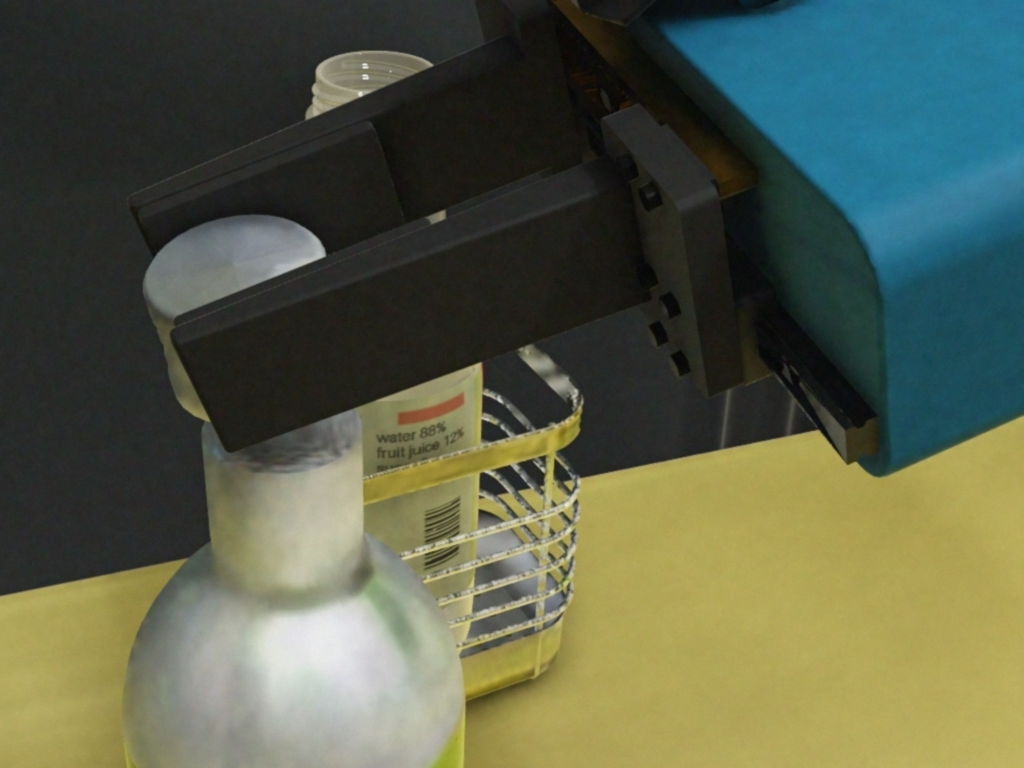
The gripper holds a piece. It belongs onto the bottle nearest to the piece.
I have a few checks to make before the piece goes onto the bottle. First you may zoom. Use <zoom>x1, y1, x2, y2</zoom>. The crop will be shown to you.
<zoom>30, 160, 410, 540</zoom>
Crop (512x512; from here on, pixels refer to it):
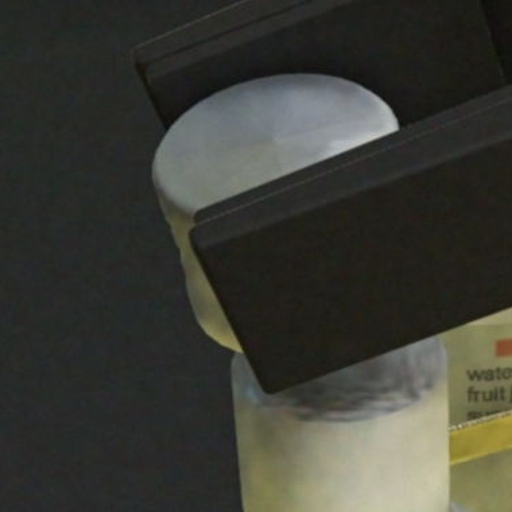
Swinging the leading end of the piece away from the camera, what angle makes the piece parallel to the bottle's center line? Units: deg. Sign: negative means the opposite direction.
-7.7
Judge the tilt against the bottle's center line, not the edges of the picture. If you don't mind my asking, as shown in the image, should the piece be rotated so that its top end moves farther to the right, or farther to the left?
Its top end should move 8.4° farther to the right.
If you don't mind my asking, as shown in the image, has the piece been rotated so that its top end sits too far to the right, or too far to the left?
Its top end sits 8.4° too far to the left.
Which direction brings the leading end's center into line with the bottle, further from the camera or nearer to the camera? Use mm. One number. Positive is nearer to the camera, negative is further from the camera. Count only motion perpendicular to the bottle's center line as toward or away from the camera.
1.2
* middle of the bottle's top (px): (339, 363)
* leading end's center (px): (310, 285)
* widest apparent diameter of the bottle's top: 215 px
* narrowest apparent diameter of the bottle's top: 118 px
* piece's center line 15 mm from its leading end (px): (286, 189)
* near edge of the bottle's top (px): (344, 425)
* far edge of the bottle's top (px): (336, 305)
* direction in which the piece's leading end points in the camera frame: [0.08, 0.75, 0.65]
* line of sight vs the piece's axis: 51.3°
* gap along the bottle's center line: 11.0 mm
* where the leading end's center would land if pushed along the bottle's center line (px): (315, 359)
